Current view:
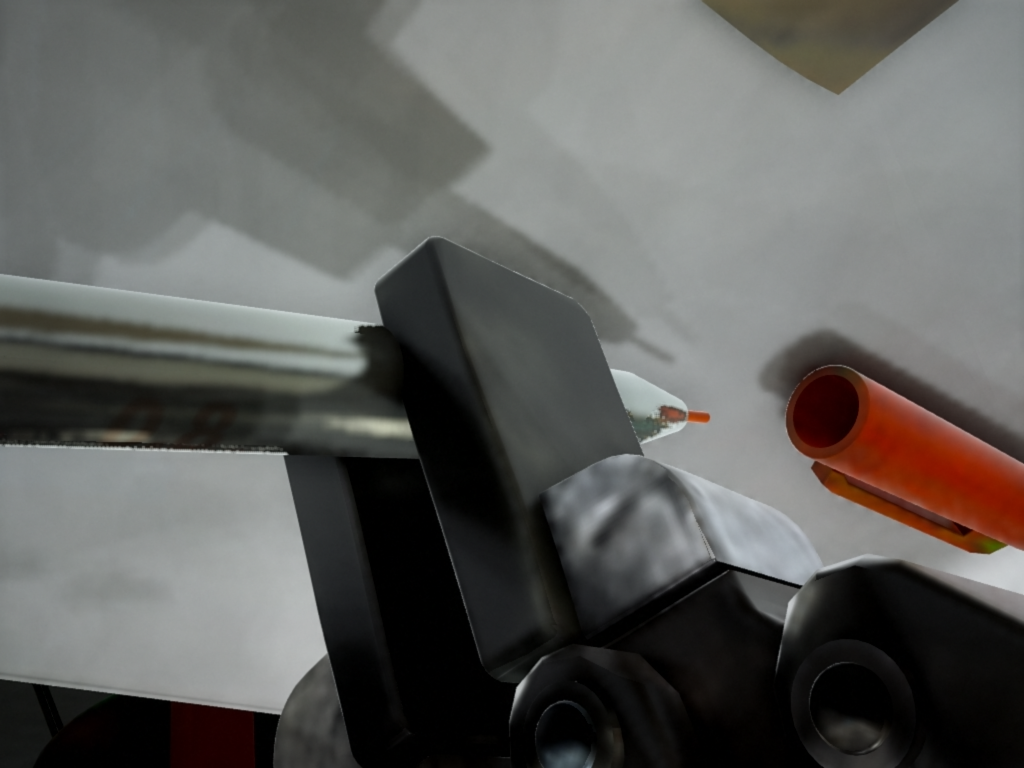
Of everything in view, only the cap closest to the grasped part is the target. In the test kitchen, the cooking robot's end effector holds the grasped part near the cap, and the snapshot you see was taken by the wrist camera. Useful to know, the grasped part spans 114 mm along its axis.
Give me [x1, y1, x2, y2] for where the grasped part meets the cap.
[640, 280, 990, 630]
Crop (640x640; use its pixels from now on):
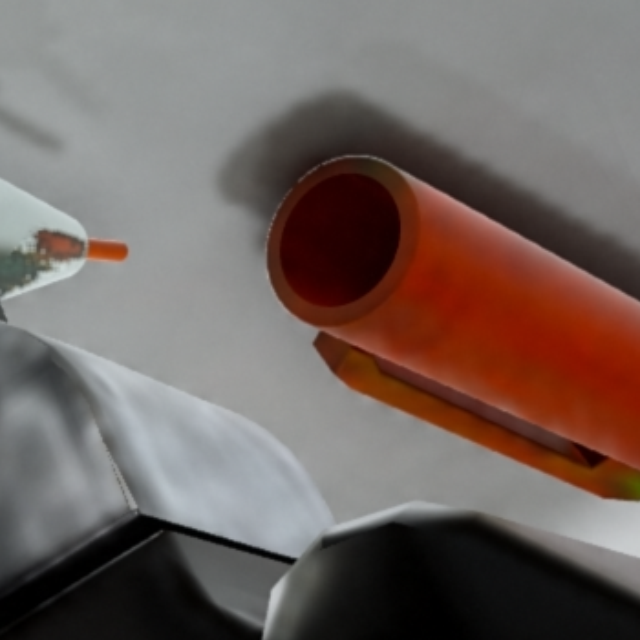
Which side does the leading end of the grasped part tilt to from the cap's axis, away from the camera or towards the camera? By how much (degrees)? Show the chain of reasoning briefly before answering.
Leading end at (119, 251)
10 mm back along its center line: (44, 245)
If it were straight, that would be at (21, 208)
The difference has a component of 31.8 px towards the camera
At about 11.39 px/mm, that's 31.8 / 11.39 = 2.8 mm
Its tail end leans asin(2.8 / 10) = 16° that way, so its leading end points away from the camera
So: away, 16°
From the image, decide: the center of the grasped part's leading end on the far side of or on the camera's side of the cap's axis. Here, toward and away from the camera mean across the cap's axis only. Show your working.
Leading end at (119, 251), cap at (338, 239)
Gap along the axis ≈ 14.9 mm
Pushed straight in, it lands at (250, 309)
Its miss has a component of 49.3 px away from the camera
Scale that way ≈ 11.59 px/mm
Offset = 49.3 / 11.59 = 4.3 mm
So: far side
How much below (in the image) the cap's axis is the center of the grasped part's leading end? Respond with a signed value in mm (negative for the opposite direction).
+7.0
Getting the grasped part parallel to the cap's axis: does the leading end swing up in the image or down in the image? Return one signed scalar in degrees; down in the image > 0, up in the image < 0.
+8
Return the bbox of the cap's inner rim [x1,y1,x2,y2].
[279, 173, 400, 306]
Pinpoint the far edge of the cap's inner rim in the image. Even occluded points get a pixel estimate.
(287, 217)
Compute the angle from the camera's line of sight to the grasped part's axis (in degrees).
27°
